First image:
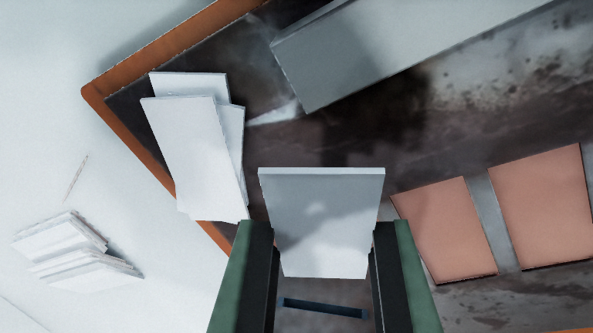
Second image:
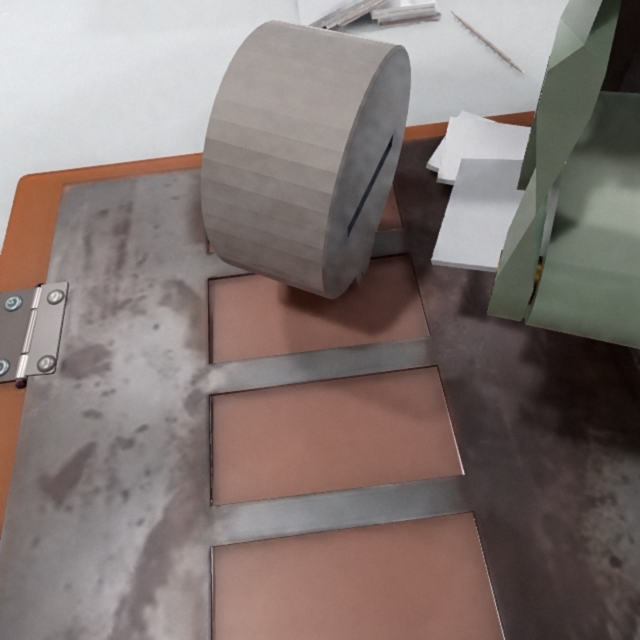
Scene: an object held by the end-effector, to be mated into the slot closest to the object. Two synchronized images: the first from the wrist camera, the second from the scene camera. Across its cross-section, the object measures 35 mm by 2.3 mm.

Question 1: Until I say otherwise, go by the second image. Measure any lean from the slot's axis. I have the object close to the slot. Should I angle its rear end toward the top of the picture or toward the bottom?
Bottom
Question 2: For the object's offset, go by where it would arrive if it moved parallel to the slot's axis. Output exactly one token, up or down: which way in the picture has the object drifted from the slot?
down
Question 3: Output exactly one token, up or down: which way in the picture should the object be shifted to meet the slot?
up
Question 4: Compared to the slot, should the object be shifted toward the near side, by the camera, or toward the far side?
Toward the near side, 1 mm.
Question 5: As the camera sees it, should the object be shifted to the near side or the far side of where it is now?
the near side
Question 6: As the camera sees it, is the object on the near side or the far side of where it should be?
the far side
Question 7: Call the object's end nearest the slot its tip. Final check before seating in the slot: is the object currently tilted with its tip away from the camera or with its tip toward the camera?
It is tilted with its tip 10° away from the camera.
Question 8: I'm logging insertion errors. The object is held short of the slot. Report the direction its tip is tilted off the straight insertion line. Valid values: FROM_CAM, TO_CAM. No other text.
FROM_CAM
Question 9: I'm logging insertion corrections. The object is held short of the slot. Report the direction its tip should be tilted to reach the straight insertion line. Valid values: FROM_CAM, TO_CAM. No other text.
TO_CAM
